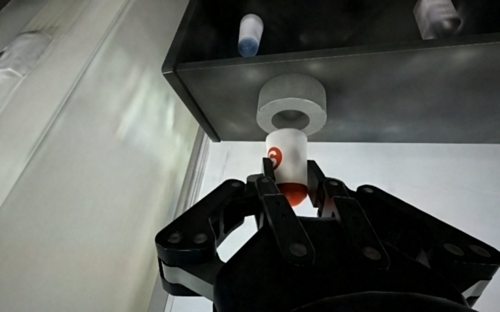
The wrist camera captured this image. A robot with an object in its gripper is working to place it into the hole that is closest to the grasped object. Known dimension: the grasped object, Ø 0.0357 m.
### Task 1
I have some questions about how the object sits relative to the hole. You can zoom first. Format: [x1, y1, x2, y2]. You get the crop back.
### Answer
[210, 50, 390, 230]
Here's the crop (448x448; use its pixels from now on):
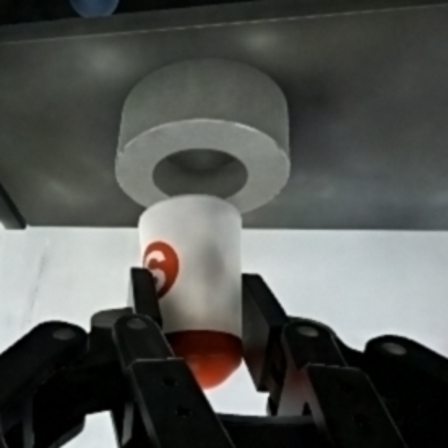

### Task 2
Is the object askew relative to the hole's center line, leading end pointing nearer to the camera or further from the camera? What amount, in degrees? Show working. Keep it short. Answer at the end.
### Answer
Leading end at (188, 219)
50 mm back along its center line: (195, 356)
If it were straight, that would be at (180, 356)
The difference has a component of 0.3 px nearer to the camera
At about 0.81 px/mm, that's 0.3 / 0.81 = 0.4 mm
Its rear end leans asin(0.4 / 50) = 0° that way
=> 0 degrees

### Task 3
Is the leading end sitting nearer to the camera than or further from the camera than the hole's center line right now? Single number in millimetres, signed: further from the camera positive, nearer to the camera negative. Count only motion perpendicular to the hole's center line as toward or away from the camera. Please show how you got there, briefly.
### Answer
Leading end at (188, 219), hole at (199, 177)
Gap along the axis ≈ 23.7 mm
Pushed straight in, it lands at (192, 164)
Its miss has a component of 12.9 px nearer to the camera
Scale that way ≈ 1.53 px/mm
Offset = 12.9 / 1.53 = 8.4 mm
=> -8.4

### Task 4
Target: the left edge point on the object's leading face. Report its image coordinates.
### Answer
(139, 221)

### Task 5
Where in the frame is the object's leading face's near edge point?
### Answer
(189, 191)

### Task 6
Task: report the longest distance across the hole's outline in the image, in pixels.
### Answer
96

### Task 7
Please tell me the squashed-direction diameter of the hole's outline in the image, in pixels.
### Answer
54

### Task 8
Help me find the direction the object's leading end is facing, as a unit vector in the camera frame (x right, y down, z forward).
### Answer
[0.03, -0.90, 0.43]

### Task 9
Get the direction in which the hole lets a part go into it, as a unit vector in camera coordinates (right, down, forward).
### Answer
[0.12, -0.90, 0.41]

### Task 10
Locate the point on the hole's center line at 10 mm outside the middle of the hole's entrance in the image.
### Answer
(198, 199)
